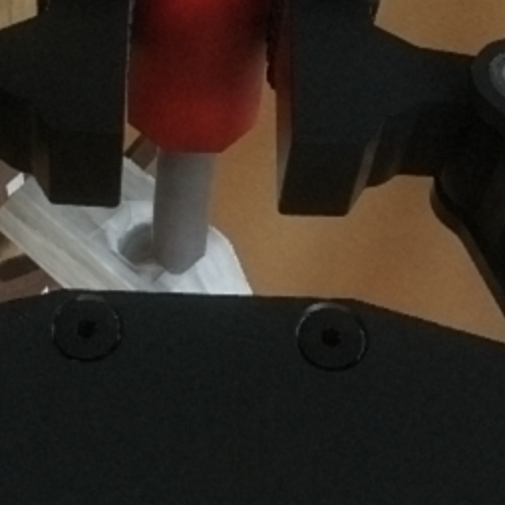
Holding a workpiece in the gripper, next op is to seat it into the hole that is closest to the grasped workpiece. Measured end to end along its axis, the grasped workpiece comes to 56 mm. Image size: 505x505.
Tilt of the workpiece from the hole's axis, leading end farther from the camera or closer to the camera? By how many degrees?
closer, 4.4°

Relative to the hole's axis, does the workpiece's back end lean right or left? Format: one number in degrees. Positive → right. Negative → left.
-0.7

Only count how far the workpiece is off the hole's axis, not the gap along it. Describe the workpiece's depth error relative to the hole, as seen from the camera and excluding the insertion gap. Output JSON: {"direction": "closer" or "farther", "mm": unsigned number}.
{"direction": "closer", "mm": 5}

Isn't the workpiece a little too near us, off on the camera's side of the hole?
Yes
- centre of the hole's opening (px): (147, 235)
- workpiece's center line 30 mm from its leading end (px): (192, 87)
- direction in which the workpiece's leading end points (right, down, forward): [-0.03, 0.70, 0.71]
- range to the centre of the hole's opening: 17.6 cm
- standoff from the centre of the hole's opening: 2 mm
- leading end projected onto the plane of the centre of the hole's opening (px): (174, 278)
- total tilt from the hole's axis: 4.4°
